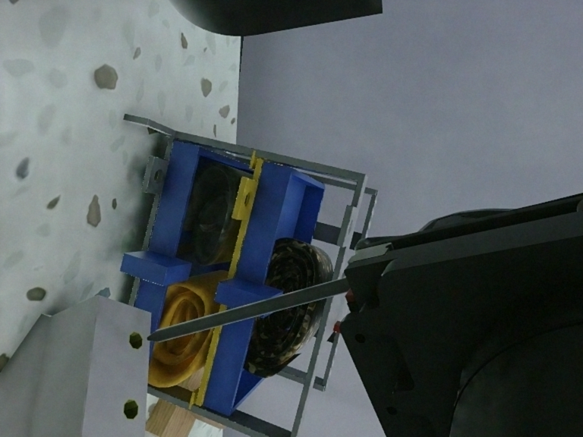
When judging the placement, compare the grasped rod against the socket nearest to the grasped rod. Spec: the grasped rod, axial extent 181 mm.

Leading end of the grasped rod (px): [147, 338]
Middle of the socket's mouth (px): [135, 340]
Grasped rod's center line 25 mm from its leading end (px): [184, 328]
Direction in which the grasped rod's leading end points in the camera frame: [-0.87, 0.31, 0.38]
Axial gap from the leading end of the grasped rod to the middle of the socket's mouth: 12.0 mm
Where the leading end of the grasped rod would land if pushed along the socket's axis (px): [132, 344]
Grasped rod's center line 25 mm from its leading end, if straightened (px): [183, 325]

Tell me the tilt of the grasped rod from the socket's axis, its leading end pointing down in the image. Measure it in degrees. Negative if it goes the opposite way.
-4.4

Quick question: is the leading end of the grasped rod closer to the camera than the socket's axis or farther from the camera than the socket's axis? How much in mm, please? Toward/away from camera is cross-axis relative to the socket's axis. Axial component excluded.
3.5 mm closer

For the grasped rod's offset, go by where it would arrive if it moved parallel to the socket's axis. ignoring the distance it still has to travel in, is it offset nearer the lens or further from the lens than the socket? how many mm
nearer the lens, 3.5 mm

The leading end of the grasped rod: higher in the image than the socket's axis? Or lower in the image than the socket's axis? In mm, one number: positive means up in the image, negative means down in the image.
-1.4

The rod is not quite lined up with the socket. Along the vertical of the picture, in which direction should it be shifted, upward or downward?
Upward
